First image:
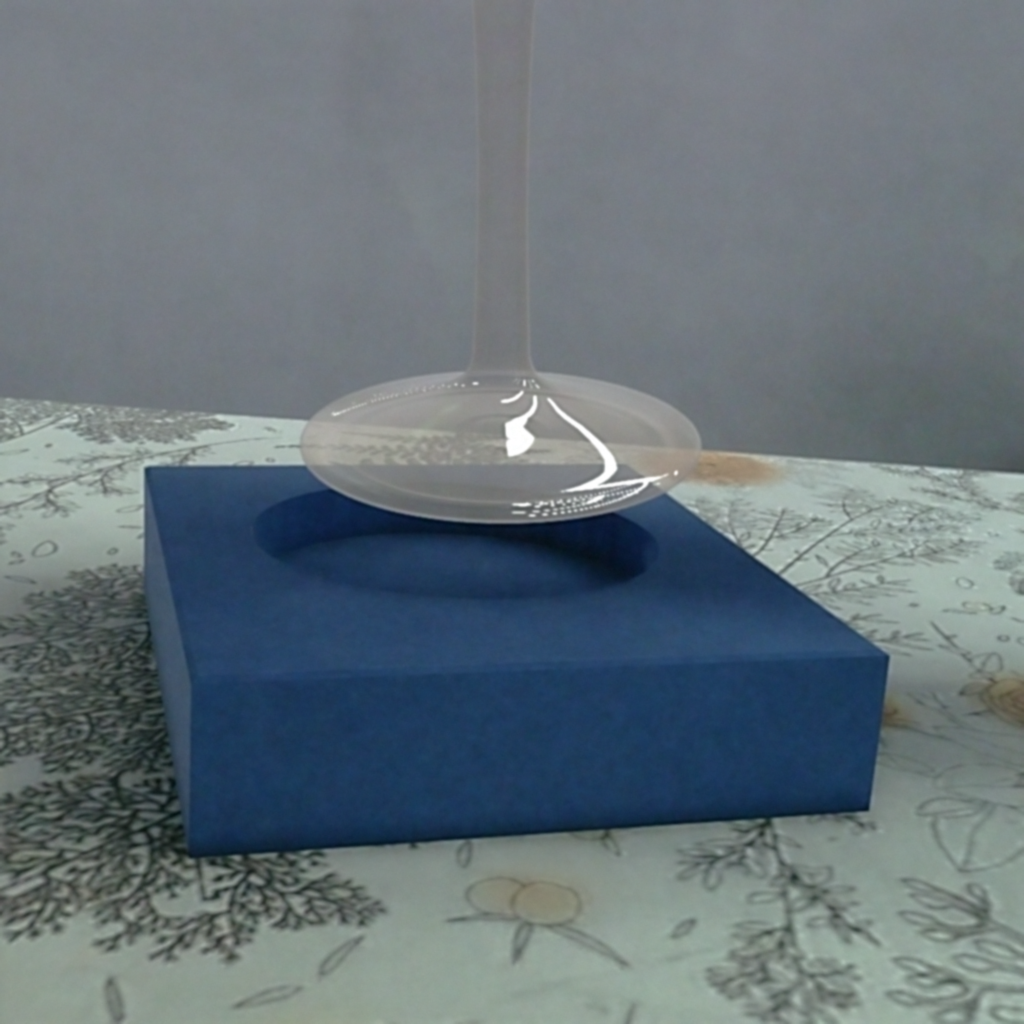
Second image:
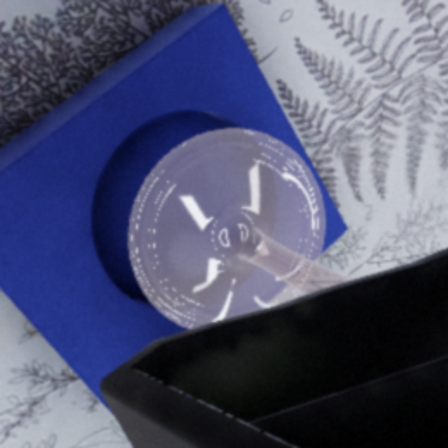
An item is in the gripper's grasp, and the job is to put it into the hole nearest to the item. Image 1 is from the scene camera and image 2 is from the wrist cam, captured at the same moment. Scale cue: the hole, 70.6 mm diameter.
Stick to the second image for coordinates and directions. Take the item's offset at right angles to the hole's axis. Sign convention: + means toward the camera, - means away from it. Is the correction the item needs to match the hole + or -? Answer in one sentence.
The correction is +.
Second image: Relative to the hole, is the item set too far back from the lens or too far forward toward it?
Too far back from the lens, 8.7 mm.
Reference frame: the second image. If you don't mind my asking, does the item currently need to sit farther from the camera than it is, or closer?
closer
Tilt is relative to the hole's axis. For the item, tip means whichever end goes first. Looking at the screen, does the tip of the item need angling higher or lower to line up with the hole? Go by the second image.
Lower
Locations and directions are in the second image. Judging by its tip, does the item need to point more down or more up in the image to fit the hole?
down
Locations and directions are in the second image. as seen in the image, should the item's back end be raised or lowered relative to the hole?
it should be raised.
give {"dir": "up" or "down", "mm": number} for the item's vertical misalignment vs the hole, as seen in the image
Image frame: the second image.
{"dir": "down", "mm": 1.0}
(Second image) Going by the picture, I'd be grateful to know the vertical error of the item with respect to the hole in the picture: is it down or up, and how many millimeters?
Down, 1.0 mm
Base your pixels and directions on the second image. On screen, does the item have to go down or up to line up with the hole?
Up
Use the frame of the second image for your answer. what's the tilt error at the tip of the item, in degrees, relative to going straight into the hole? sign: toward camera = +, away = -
-8°
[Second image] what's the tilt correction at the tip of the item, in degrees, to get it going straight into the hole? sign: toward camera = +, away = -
+8°
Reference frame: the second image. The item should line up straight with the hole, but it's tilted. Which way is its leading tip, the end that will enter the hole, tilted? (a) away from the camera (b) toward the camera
a
